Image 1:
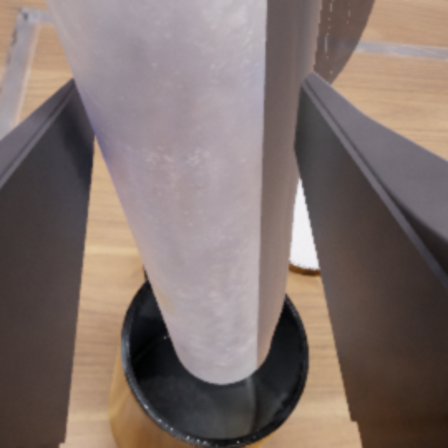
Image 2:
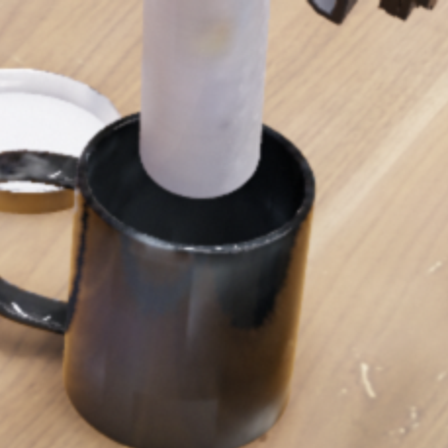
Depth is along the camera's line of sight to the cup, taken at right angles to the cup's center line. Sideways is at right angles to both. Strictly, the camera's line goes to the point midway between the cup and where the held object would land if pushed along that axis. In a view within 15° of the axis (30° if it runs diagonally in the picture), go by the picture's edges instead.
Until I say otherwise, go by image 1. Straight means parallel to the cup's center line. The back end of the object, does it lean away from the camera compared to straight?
No

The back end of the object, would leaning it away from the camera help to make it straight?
Yes

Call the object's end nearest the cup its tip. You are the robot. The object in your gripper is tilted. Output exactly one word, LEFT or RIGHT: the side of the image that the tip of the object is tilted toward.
RIGHT
